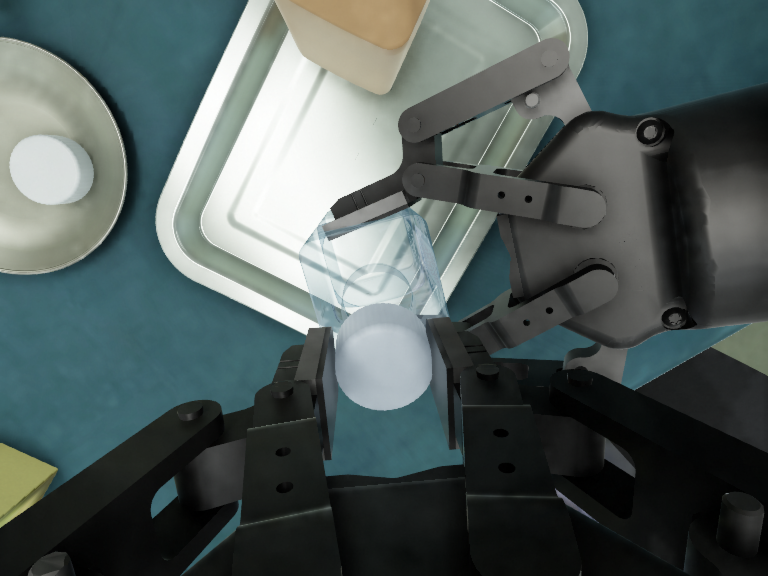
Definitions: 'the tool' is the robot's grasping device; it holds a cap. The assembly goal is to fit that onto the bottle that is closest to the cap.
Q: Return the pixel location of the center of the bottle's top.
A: [376, 295]

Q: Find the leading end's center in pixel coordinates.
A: [382, 344]

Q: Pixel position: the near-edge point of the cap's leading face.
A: [377, 302]

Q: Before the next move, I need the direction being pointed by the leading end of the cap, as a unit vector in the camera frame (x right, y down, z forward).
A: [-0.05, -0.37, 0.93]

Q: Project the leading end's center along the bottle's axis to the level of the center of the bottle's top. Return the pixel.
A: [380, 326]

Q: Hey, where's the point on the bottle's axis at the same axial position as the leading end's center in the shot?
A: [378, 310]

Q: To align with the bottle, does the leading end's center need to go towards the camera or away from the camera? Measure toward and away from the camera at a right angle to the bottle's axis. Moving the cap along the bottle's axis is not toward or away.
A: Towards

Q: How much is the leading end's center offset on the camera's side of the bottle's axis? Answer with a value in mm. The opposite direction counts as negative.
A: -11.2

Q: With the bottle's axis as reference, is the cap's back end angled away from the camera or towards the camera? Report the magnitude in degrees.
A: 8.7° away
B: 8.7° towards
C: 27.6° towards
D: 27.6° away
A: A

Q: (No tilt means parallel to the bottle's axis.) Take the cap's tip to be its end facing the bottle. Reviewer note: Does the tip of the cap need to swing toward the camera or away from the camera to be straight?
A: The tip needs to swing 8.7° away from the camera.
